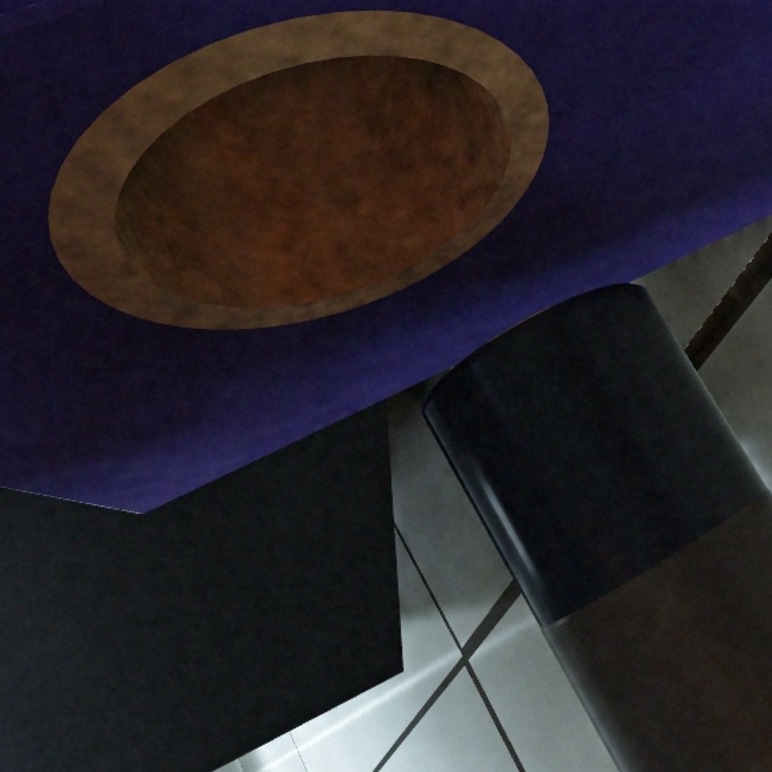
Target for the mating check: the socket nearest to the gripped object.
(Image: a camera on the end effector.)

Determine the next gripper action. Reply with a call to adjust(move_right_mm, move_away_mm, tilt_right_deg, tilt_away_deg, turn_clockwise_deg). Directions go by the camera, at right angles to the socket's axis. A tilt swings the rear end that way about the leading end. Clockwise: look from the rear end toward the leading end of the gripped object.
adjust(-9.0, -16.4, -2, -4, 0)
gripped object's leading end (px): (537, 352)
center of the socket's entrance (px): (337, 201)
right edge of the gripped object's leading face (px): (645, 293)
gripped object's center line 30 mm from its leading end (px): (700, 631)
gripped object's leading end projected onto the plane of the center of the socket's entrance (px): (481, 246)
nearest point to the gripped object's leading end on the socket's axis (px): (404, 337)
